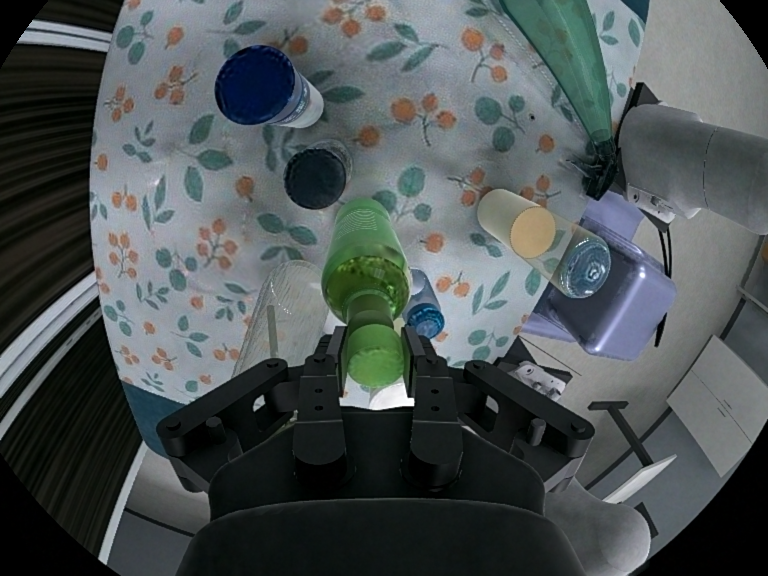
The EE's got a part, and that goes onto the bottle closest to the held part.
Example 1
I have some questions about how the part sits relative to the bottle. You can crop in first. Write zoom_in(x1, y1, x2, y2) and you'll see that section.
zoom_in(320, 280, 420, 380)
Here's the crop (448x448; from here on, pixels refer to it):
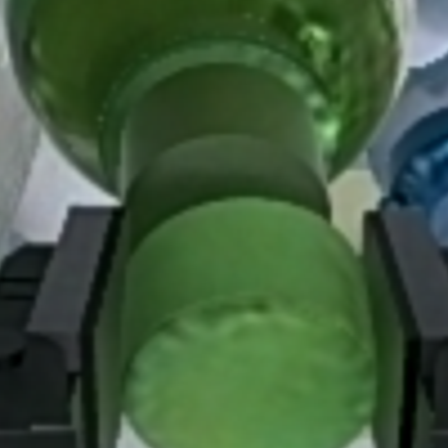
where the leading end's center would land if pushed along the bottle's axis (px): (240,254)

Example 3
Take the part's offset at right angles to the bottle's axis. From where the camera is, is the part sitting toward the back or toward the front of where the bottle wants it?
back

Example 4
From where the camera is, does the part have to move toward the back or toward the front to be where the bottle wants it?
front
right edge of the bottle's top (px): (332,215)
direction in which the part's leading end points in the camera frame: [-0.06, -0.50, 0.87]
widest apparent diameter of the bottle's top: 213 px
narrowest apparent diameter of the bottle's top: 170 px
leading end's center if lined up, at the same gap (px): (228,265)

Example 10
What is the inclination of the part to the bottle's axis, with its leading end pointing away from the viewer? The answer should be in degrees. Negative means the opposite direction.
-1
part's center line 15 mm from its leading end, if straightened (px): (252,380)
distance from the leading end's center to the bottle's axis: 5 mm
